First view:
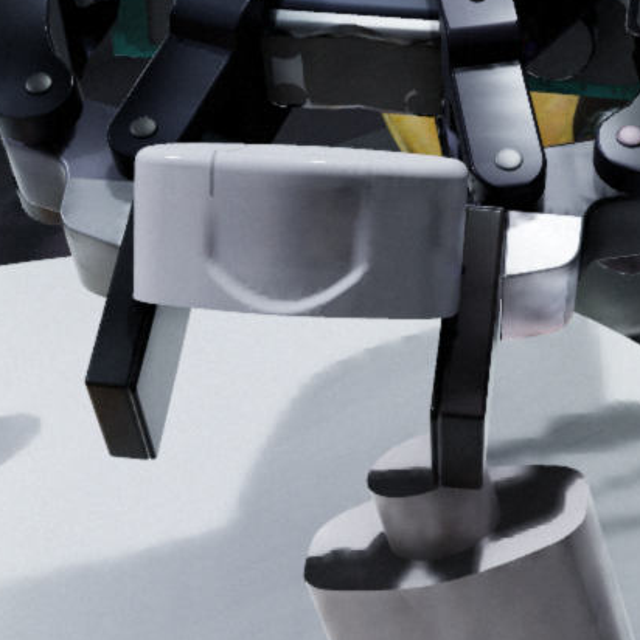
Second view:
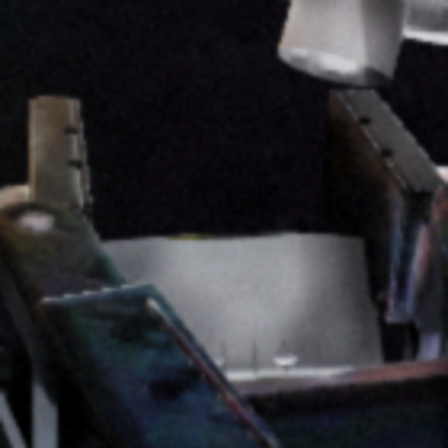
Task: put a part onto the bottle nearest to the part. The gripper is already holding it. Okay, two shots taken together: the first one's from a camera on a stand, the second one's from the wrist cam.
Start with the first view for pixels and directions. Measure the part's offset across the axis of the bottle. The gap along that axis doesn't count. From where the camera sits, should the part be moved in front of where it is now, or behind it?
behind
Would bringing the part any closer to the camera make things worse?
Yes
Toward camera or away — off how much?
2 mm toward the camera.
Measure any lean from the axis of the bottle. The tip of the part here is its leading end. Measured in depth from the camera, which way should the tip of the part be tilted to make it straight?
Away from the camera
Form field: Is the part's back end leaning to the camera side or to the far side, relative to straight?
The back end leans 13° to the far side.
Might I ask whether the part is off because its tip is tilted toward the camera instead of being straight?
Yes
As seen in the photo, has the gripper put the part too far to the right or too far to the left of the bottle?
It has put it too far to the left.
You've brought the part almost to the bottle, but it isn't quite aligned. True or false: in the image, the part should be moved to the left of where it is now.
False
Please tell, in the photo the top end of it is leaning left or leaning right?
right
